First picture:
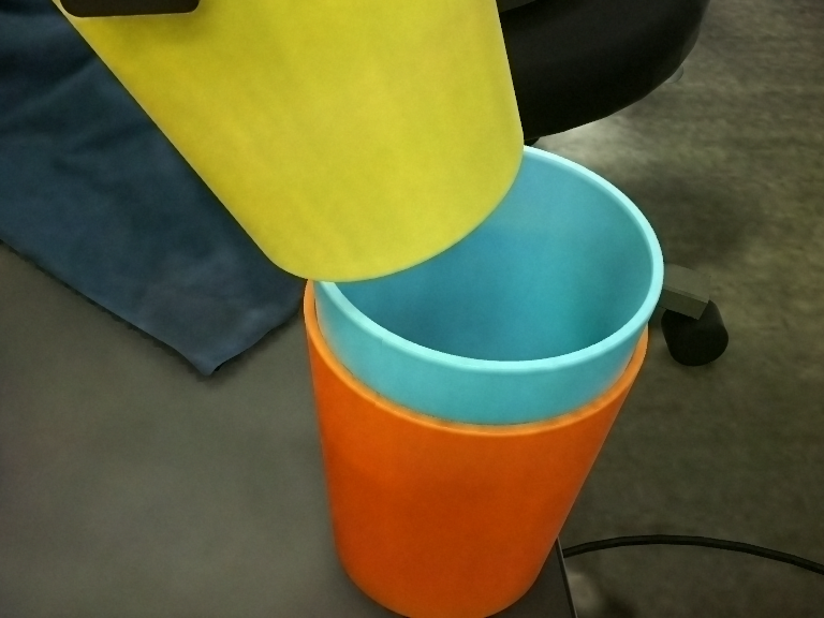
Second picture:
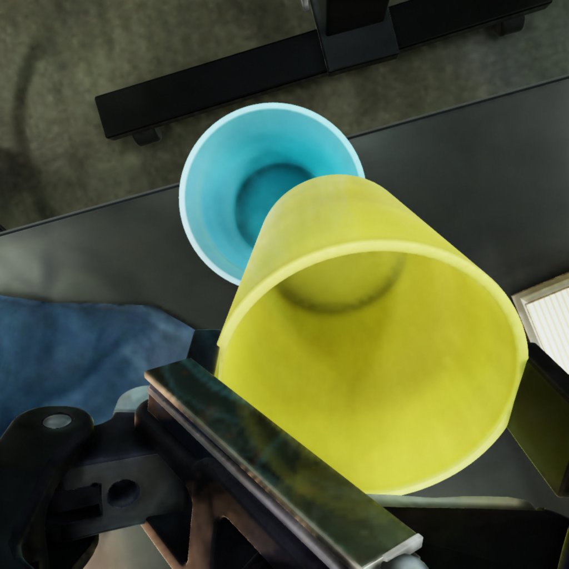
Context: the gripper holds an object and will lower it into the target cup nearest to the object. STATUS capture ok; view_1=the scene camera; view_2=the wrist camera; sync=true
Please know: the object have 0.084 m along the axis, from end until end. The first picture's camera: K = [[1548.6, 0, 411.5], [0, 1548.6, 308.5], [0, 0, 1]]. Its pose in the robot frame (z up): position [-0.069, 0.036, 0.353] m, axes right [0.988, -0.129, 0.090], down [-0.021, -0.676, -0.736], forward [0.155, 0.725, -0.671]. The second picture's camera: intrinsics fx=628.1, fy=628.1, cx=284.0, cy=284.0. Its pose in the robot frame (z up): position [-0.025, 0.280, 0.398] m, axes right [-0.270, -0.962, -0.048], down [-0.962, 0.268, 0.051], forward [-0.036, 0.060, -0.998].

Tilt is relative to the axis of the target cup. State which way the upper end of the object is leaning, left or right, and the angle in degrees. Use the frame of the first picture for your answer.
Left, 25 degrees
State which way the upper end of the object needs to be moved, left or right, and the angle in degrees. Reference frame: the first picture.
Right, 25 degrees
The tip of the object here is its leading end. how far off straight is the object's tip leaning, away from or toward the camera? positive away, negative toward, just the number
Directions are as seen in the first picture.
+3°
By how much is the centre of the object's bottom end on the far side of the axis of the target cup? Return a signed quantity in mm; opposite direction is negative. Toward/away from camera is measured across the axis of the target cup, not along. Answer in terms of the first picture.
-23.9
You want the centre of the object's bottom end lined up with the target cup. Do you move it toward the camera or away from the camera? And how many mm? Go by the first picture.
Away, 23.9 mm
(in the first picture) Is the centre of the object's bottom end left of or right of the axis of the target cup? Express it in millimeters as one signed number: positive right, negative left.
-21.5
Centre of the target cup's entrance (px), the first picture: (486, 242)
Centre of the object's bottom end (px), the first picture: (389, 184)
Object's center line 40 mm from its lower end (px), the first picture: (310, 19)
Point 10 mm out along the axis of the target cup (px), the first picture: (492, 207)
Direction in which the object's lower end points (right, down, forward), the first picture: [0.35, 0.68, 0.64]
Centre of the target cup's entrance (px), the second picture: (272, 198)
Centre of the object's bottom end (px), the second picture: (334, 246)
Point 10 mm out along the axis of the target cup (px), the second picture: (270, 196)
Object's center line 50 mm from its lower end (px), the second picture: (352, 316)
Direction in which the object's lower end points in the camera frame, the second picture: [-0.03, -0.47, 0.88]
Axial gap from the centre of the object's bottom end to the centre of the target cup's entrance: 31.0 mm
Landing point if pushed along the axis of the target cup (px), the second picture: (332, 247)
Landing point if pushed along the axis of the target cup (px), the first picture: (378, 302)
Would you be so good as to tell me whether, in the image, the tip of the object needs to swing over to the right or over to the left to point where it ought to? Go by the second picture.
It needs to swing 4° over to the right.
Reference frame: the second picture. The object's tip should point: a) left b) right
b
